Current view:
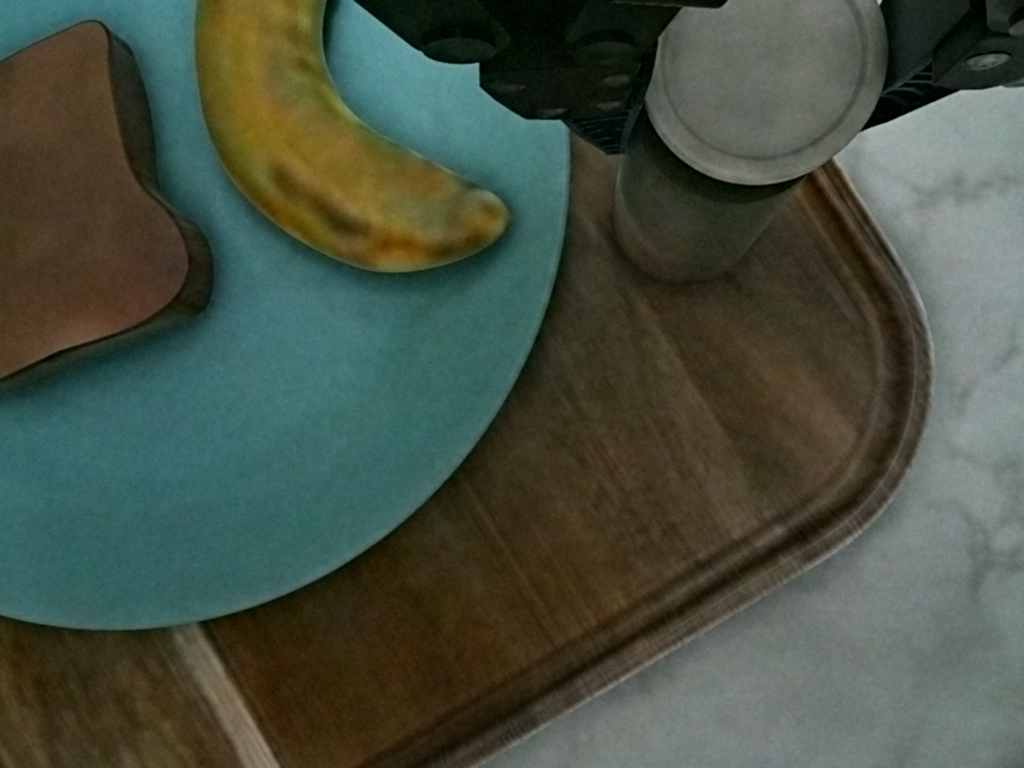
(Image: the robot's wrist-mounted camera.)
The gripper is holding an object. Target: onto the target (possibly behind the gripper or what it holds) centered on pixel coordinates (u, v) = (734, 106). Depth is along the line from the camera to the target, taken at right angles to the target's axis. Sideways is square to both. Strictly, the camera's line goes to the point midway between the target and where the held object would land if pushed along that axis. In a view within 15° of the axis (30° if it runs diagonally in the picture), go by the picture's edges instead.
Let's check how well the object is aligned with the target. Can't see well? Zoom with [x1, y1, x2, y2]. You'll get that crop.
[550, 0, 940, 390]
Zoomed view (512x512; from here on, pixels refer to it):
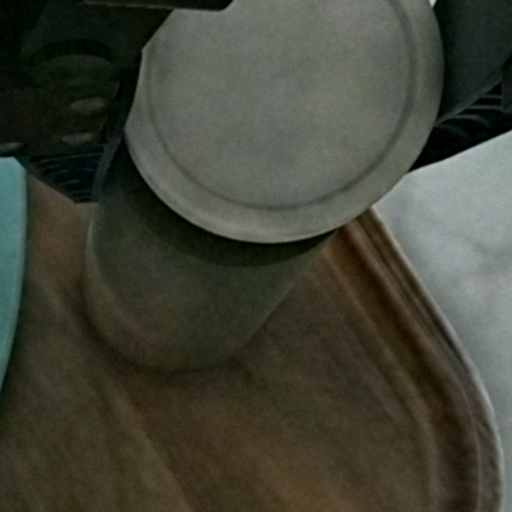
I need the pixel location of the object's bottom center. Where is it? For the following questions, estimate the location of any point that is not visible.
(272, 88)
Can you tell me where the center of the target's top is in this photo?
(242, 139)
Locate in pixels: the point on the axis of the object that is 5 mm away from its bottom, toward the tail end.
(281, 74)
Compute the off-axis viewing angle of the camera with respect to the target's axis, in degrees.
22
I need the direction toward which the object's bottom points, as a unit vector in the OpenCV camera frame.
[0.07, -0.02, 1.00]
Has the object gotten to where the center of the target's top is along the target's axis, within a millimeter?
No
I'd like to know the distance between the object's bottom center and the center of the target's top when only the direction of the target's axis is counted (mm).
13.2
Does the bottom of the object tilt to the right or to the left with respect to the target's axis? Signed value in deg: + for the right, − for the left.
-2
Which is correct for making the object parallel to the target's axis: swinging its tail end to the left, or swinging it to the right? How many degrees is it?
2 degrees left
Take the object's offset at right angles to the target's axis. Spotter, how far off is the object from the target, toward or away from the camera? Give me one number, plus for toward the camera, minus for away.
-2.6 mm
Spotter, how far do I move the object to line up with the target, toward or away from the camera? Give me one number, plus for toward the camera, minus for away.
+2.6 mm
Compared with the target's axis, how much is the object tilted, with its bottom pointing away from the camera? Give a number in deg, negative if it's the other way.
3
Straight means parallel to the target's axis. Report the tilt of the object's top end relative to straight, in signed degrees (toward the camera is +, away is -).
+3°
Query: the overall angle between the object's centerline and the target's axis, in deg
3
